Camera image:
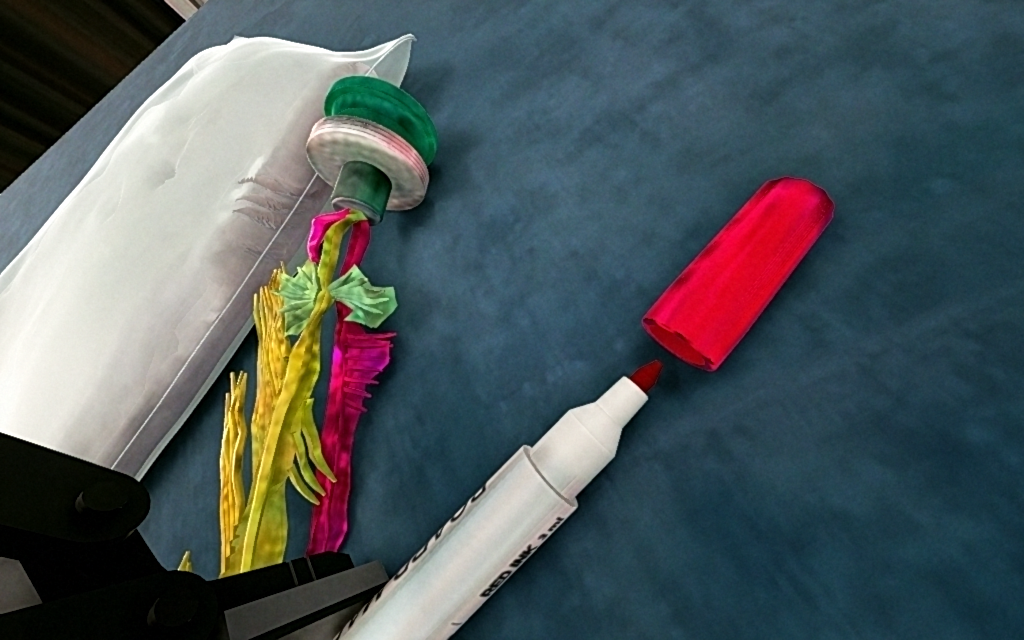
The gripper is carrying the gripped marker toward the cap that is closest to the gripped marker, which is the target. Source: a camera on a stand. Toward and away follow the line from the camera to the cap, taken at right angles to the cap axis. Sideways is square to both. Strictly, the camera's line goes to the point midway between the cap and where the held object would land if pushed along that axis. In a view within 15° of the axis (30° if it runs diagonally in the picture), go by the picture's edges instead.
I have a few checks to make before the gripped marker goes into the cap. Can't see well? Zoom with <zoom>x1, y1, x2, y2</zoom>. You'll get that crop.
<zoom>570, 280, 790, 500</zoom>
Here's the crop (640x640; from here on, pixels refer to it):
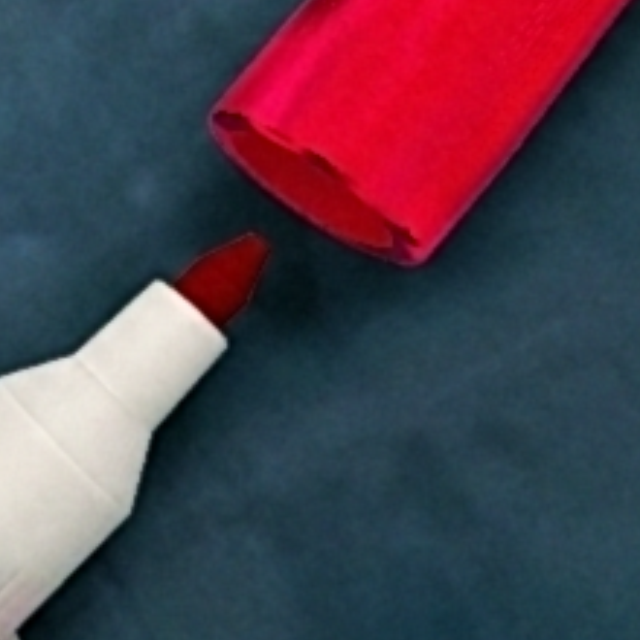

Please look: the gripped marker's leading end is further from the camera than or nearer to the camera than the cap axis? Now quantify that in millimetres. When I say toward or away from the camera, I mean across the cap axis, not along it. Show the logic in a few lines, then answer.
Leading end at (261,240), cap at (308,188)
Gap along the axis ≈ 5.0 mm
Pushed straight in, it lands at (306,187)
Its miss has a component of 0.3 px nearer to the camera
Scale that way ≈ 3.46 px/mm
Offset = 0.3 / 3.46 = 0.1 mm
=> 0.1 mm nearer

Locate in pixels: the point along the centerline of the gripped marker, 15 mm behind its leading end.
(112,392)

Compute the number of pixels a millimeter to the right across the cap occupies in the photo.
15.3
